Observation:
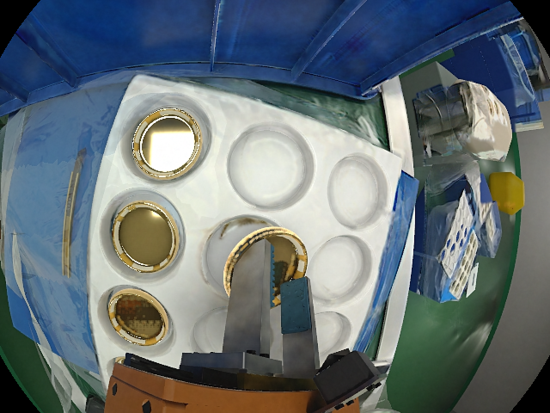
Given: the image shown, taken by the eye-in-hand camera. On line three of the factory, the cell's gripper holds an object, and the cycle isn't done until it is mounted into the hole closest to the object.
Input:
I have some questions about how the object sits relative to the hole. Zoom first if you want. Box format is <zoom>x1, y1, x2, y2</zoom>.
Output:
<zoom>150, 160, 330, 340</zoom>
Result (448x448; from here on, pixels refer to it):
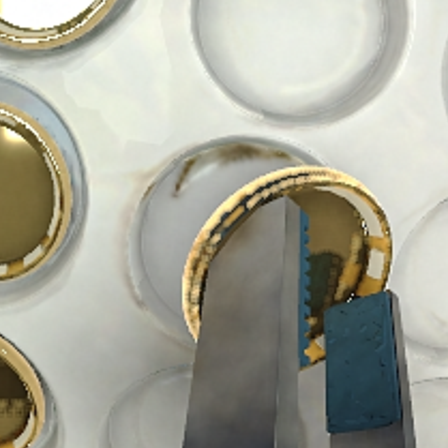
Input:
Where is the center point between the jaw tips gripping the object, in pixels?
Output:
(314, 269)
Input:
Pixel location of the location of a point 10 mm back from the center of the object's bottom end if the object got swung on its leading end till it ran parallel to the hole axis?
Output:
(294, 281)
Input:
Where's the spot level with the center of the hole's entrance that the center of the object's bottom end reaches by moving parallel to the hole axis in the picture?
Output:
(263, 239)
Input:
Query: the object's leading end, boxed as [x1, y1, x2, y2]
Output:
[180, 165, 373, 359]
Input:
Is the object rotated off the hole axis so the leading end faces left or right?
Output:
left
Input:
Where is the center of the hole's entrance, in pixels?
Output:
(247, 251)
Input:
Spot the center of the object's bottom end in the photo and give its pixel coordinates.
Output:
(285, 269)
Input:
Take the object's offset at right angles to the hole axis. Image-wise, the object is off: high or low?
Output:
High
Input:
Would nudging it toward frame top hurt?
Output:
Yes
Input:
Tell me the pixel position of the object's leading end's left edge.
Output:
(180, 293)
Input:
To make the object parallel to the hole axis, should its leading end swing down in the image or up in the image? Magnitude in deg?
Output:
11° down
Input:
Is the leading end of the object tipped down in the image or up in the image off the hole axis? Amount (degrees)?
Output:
11° up
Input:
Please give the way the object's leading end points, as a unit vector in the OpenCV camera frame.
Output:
[-0.52, -0.22, 0.82]
